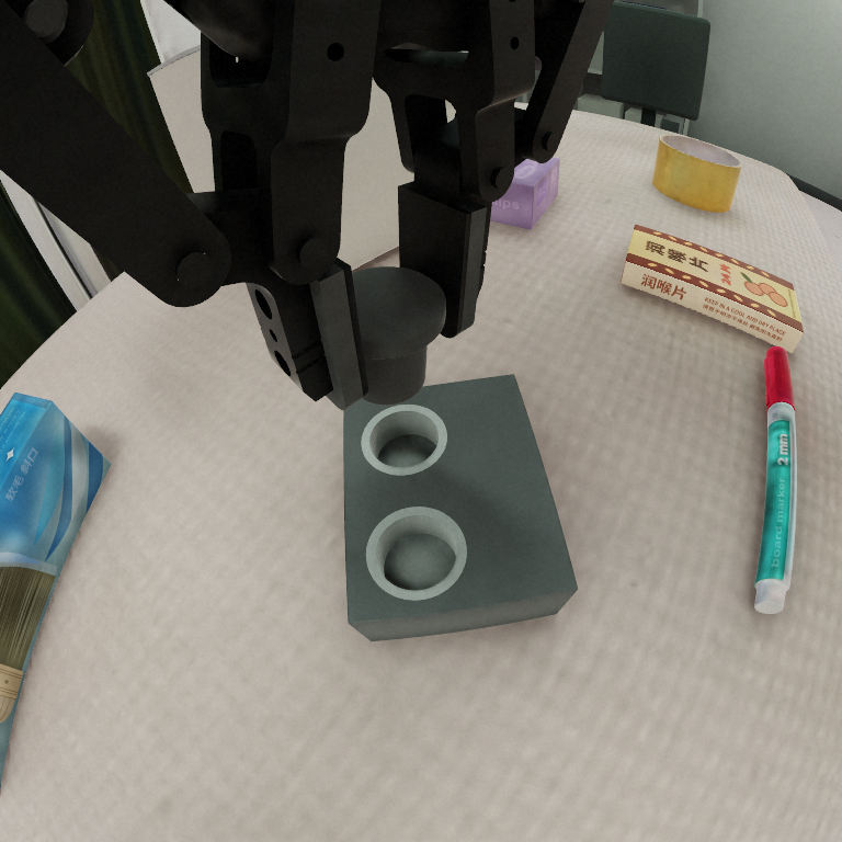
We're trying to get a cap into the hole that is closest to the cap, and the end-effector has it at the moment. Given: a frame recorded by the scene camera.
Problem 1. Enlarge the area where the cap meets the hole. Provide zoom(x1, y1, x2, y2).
zoom(220, 240, 550, 570)
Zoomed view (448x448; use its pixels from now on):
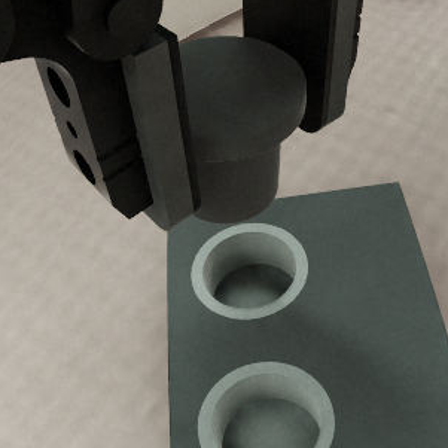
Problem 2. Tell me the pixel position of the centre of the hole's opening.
(249, 268)
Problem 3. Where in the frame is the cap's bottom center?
(226, 187)
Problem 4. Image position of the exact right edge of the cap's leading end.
(277, 180)
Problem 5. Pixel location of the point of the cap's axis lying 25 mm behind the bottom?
(219, 91)
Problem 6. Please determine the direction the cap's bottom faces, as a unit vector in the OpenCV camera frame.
[0.00, 0.61, 0.79]
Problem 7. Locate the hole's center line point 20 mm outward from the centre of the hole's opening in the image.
(238, 216)
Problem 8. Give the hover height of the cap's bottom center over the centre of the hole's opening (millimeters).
31.6 mm
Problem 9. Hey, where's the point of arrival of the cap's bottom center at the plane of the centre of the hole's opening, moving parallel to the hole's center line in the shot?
(246, 274)
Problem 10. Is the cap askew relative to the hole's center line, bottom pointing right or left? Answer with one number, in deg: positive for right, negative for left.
-5
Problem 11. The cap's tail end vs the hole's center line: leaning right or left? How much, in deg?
right, 5°
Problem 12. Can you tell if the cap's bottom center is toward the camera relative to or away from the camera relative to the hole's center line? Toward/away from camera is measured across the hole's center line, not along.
toward
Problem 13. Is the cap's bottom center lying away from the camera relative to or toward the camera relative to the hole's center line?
toward
